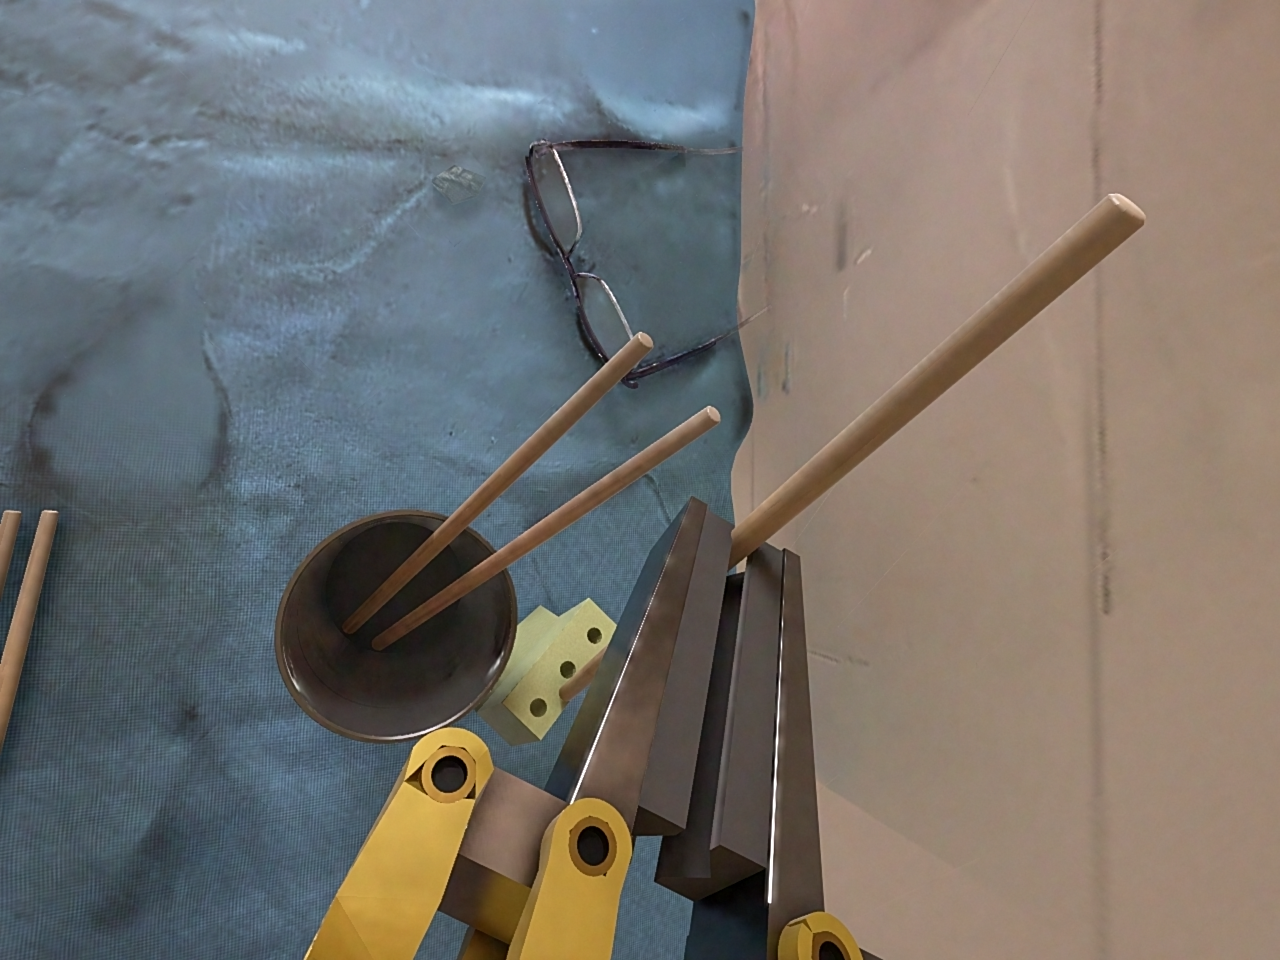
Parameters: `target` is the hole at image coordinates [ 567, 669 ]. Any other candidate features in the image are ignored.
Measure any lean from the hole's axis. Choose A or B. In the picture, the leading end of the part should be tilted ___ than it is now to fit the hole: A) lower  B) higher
B
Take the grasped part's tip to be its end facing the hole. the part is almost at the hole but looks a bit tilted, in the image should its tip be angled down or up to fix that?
its tip should be angled up.
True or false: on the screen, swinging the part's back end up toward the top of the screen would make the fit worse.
True
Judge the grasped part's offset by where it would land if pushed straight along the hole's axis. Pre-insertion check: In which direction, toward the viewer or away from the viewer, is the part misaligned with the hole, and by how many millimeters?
Toward the viewer, 4.7 mm
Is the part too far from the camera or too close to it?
Too close to the camera, by 4.7 mm.
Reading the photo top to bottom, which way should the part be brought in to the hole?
Toward the top
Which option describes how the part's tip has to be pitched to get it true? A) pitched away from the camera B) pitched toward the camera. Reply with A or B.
B
